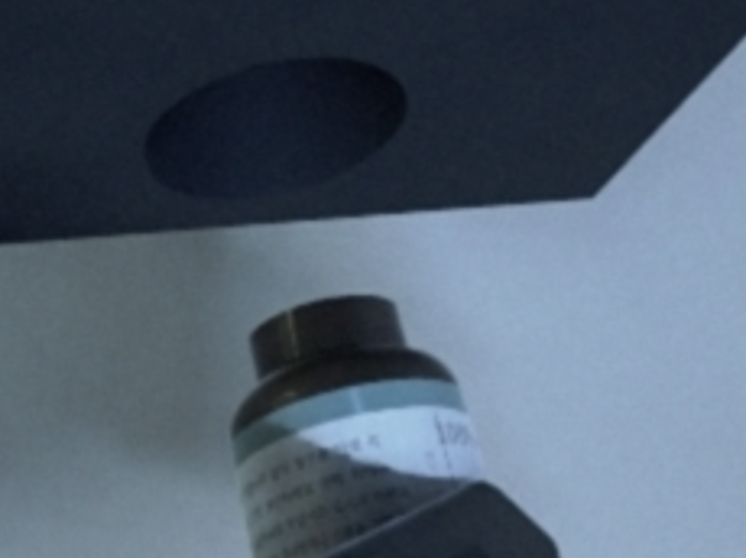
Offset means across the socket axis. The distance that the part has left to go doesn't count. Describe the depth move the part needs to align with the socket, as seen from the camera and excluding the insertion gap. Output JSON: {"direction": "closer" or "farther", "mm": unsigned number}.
{"direction": "closer", "mm": 2}
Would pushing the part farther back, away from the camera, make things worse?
Yes
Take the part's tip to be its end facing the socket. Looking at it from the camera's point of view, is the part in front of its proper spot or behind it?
behind
